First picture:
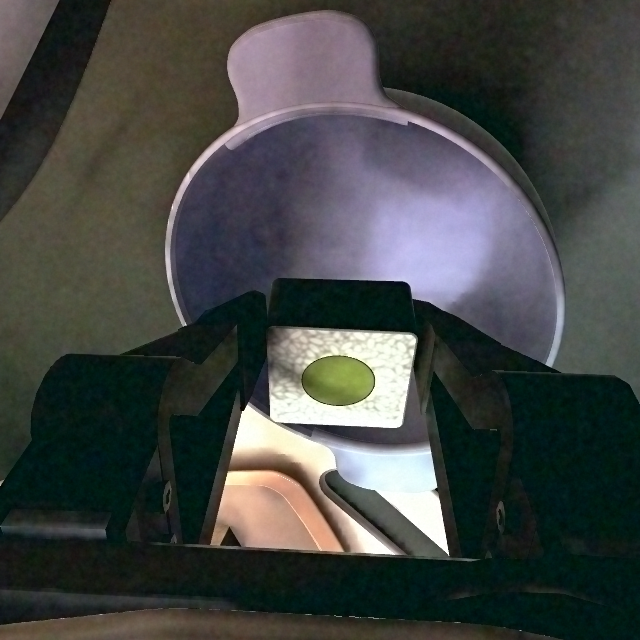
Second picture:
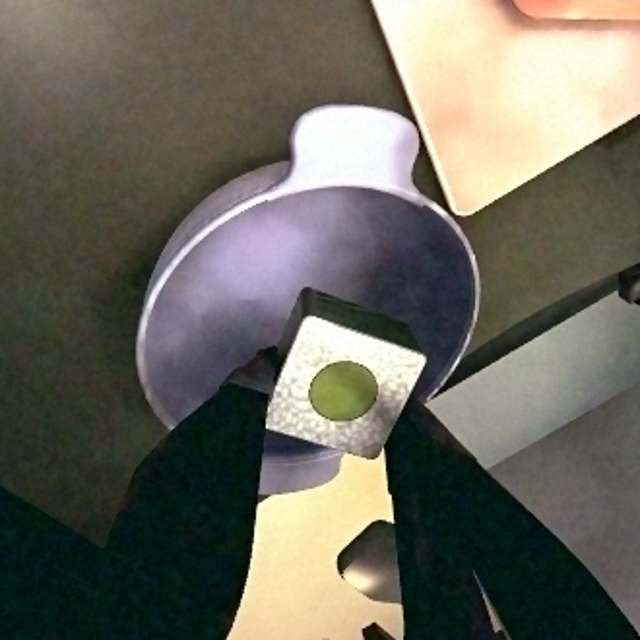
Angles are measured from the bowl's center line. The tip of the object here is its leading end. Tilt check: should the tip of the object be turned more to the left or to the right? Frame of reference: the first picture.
right
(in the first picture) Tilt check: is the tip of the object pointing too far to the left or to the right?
left
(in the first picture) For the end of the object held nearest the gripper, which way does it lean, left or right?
right
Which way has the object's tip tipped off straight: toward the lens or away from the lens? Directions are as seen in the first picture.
Toward the lens, by 2°.
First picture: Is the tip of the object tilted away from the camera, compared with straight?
No
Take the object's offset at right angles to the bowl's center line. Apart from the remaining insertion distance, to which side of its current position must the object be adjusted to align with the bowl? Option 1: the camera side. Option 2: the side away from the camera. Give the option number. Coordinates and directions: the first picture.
1
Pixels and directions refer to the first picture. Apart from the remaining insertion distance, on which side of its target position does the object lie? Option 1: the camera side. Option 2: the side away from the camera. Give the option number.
2
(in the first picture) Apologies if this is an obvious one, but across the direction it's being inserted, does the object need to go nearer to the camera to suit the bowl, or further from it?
nearer
